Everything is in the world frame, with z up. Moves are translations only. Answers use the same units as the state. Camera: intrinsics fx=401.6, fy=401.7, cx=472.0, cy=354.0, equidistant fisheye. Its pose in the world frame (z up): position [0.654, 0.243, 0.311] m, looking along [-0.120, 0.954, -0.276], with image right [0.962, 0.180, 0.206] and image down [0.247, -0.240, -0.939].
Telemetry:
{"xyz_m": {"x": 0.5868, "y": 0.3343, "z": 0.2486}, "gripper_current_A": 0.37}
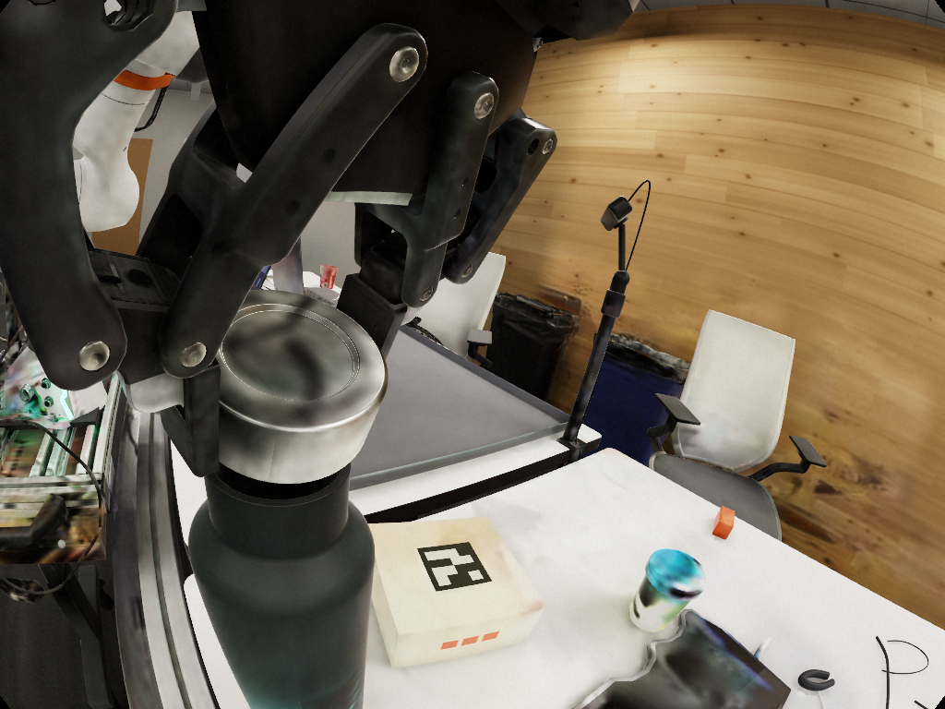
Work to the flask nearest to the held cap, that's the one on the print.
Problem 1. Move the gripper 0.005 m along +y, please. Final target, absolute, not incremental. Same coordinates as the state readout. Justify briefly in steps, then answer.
Now at {"x": 0.5868, "y": 0.3343, "z": 0.2486}
Move by {"x": 0.0000, "y": 0.0050, "z": 0.0000}
x: 0.5868 + 0.0000 = 0.5868
y: 0.3343 + 0.0050 = 0.3393
z: 0.2486 + 0.0000 = 0.2486
So: {"x": 0.5868, "y": 0.3393, "z": 0.2486}
